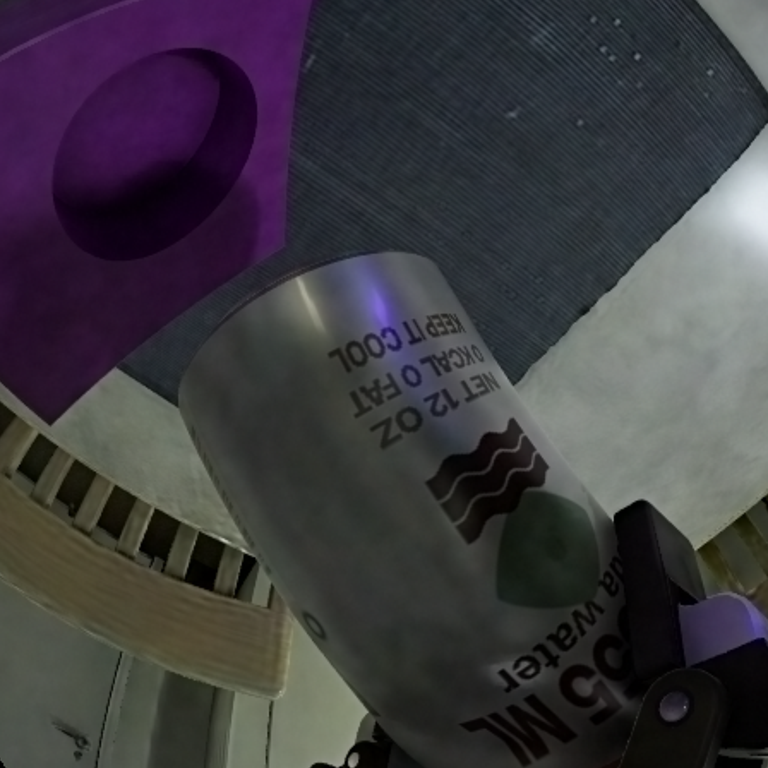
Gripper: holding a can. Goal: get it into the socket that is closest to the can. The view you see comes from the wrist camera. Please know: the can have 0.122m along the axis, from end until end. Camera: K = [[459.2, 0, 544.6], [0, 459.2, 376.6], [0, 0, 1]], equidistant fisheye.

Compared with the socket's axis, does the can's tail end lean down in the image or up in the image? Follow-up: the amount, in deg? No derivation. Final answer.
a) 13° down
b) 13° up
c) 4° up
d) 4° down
a

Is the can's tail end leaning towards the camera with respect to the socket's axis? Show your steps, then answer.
If it were straight, the can would be seen about 66° from end-on
It's seen about 64° from end-on
Its tail end leans 66 - 64 = 2° towards the camera, so its leading end points away from the camera
Answer: yes

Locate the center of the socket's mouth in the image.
(159, 162)

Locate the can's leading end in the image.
(301, 329)

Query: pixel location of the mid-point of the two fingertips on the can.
(530, 572)

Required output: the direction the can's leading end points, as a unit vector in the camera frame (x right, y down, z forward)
[-0.58, -0.81, 0.07]

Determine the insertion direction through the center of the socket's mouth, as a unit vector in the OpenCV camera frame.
[-0.74, -0.68, -0.04]

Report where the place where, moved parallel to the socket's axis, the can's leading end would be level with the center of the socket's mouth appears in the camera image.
(162, 162)
